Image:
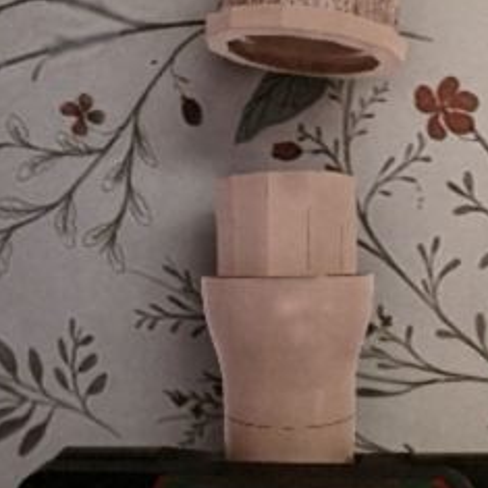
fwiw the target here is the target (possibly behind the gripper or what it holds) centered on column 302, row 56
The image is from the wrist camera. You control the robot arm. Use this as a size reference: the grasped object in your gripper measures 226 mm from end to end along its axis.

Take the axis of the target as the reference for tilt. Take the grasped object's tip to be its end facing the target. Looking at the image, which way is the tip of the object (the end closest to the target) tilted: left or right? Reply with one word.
left
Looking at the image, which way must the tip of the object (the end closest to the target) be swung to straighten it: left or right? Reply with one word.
right
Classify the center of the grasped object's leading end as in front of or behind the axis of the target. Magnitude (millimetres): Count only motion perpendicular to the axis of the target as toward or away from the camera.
Hard to tell from this view: probably between 7 mm in front and 4 mm behind. A closer look or another angle would help.
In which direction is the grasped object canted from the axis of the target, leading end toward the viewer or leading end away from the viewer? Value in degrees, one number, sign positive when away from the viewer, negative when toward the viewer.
7
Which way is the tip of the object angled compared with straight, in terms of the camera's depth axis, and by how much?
Away from the camera, 7°
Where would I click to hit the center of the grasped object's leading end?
(285, 181)
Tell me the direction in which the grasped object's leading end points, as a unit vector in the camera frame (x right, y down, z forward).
[-0.02, -1.00, -0.04]
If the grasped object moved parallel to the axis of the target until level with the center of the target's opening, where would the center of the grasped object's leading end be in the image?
(302, 55)
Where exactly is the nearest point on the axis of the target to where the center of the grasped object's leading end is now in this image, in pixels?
(284, 181)
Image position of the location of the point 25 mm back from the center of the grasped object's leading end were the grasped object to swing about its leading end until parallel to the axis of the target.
(272, 273)
